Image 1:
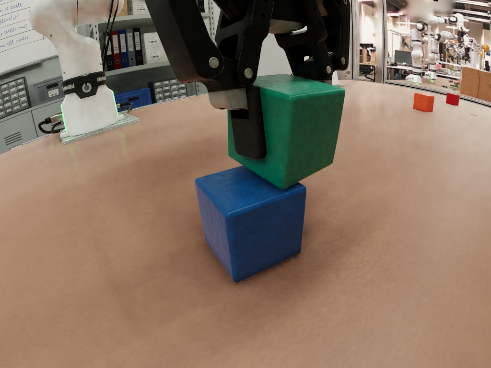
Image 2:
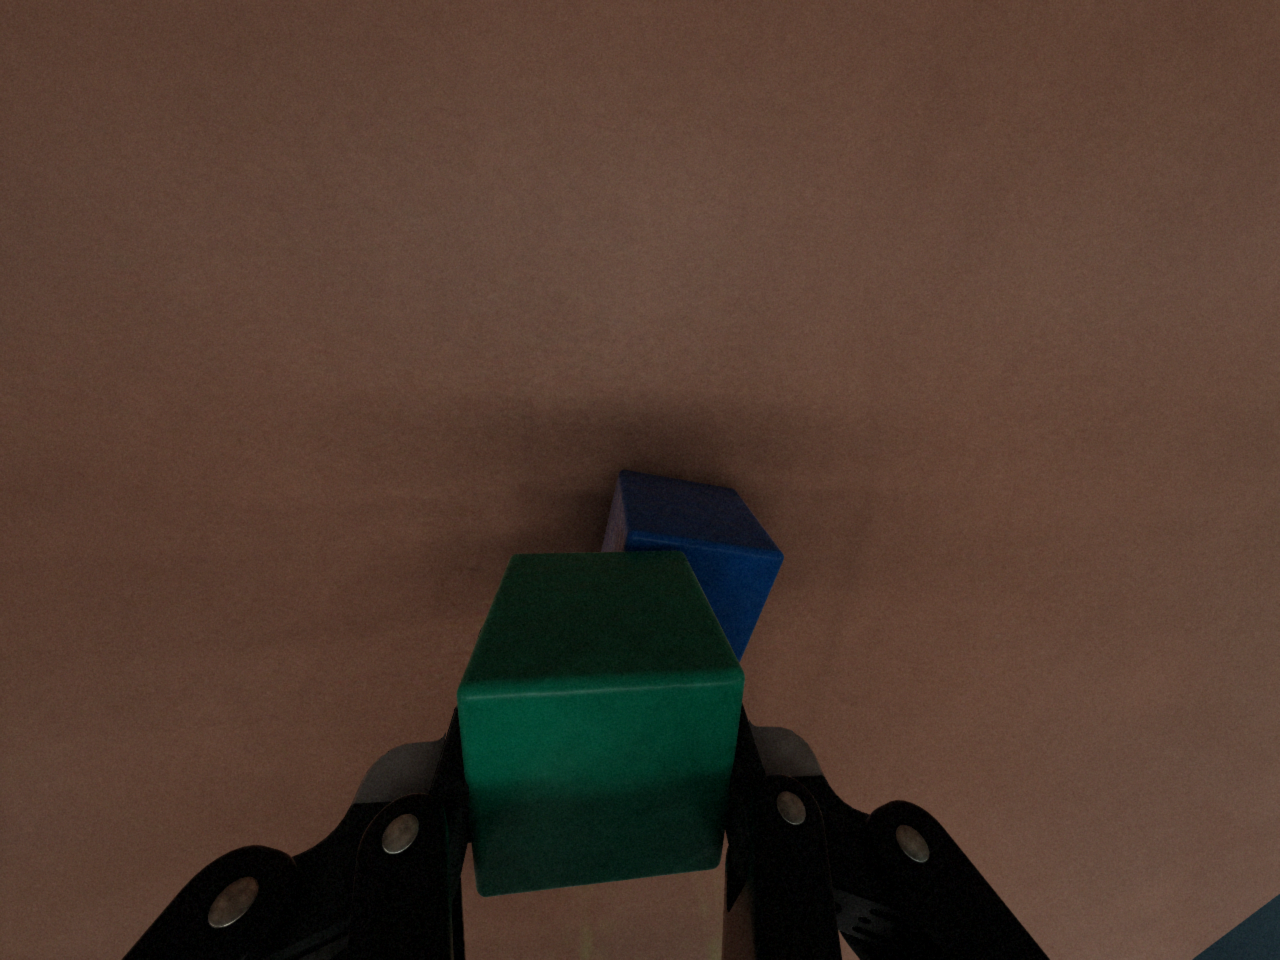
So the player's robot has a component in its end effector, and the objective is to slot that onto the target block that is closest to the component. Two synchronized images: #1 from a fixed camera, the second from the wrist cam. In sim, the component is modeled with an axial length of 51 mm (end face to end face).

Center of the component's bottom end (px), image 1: x=280, y=160
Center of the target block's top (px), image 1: x=247, y=181
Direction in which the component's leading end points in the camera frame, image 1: [-0.01, 0.83, 0.56]
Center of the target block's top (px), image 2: x=689, y=609
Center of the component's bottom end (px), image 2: x=598, y=624
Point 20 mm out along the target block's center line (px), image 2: x=705, y=660
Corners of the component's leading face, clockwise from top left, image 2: x=510, y=551, x=683, y=548, x=673, y=686, x=518, y=696
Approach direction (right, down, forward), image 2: [-0.10, -0.40, 0.91]
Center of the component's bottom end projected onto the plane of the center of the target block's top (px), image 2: x=598, y=614
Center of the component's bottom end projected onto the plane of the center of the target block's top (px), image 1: x=280, y=166

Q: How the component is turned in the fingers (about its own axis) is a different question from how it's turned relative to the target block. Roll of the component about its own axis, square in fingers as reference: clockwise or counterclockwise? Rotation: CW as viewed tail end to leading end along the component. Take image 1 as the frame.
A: Counterclockwise

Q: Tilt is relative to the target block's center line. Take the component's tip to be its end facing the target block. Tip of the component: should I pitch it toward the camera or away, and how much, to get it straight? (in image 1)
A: Toward, 6°

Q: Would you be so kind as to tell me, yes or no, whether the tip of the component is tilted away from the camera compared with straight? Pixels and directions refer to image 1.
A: Yes

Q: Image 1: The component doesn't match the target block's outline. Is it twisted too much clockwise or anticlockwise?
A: anticlockwise

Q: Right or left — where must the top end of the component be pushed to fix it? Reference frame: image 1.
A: It must be pushed to the left.

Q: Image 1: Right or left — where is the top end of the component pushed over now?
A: It is pushed over to the right.

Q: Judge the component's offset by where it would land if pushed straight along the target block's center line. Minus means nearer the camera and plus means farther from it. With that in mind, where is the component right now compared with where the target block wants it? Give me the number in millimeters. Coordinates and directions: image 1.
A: +20 mm

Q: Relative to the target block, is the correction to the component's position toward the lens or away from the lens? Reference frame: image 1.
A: Toward the lens
